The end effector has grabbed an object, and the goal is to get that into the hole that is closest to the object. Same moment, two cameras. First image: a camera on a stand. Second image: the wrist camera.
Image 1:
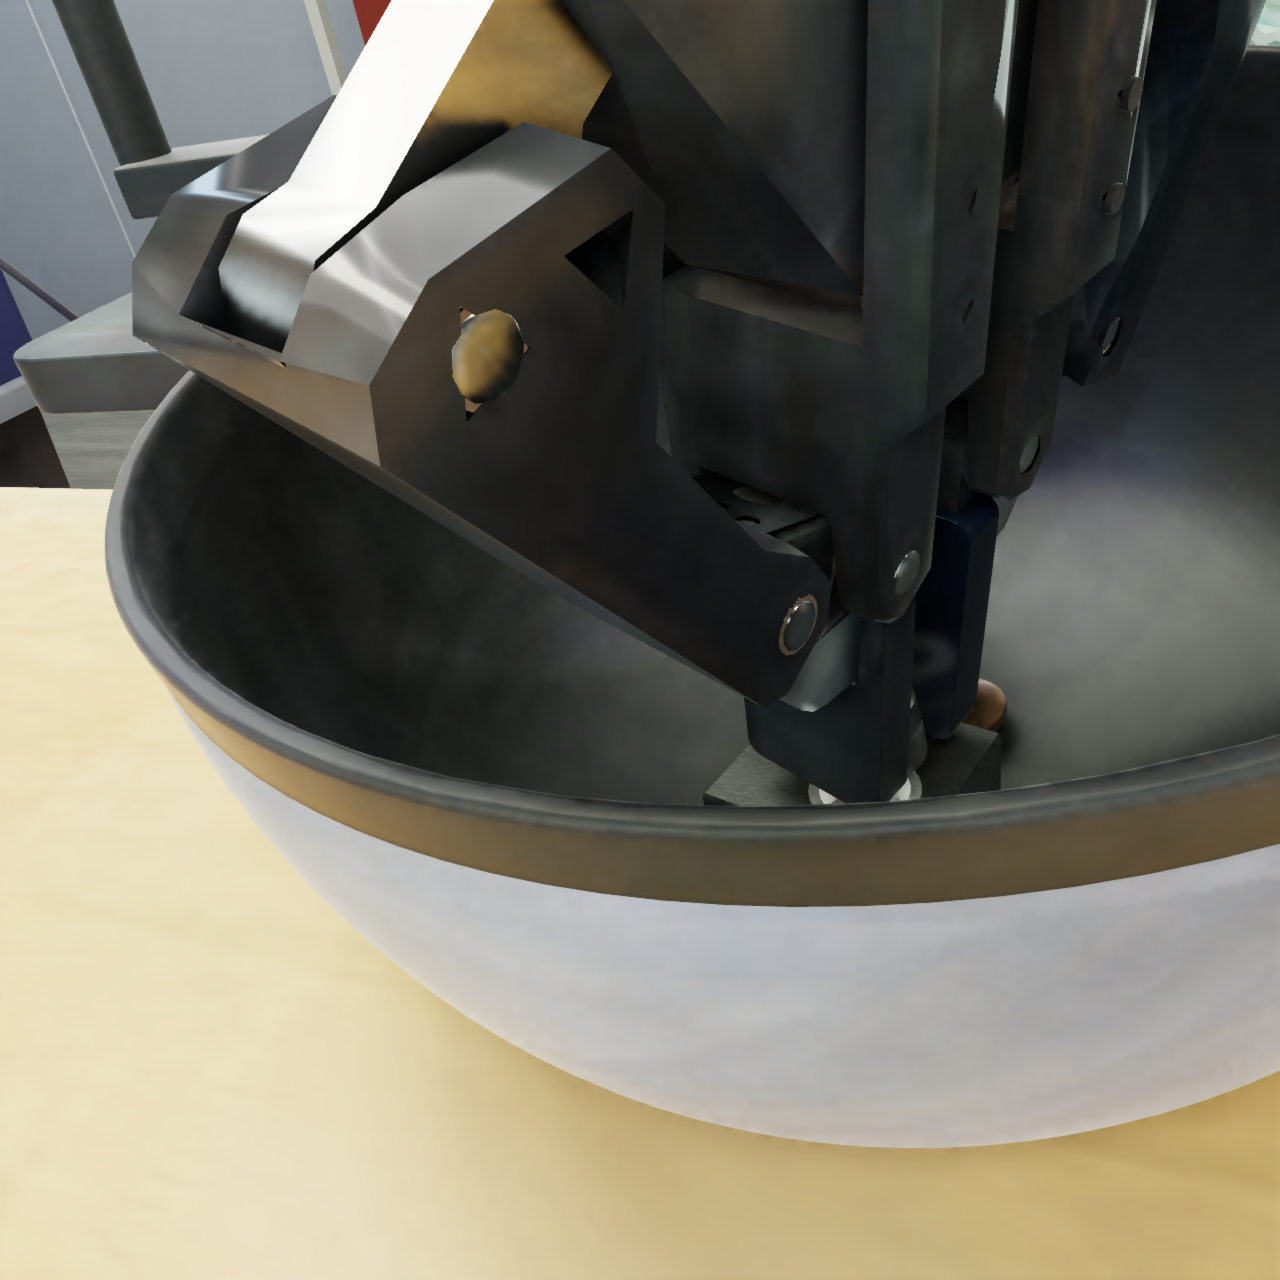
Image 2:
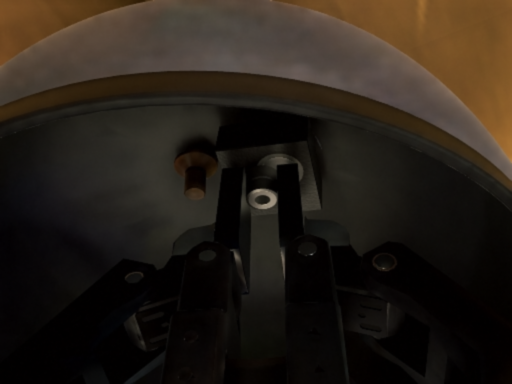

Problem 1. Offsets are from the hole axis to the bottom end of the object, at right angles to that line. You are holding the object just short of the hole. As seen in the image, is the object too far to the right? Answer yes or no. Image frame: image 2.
No
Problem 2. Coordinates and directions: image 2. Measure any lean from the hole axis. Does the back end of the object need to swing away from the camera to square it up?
No
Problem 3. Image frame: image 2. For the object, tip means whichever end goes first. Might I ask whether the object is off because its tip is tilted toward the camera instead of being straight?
Yes
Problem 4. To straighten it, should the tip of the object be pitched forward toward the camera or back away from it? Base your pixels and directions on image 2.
The tip should be pitched back away from the camera.
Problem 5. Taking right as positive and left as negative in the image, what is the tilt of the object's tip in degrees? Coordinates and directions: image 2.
-5°
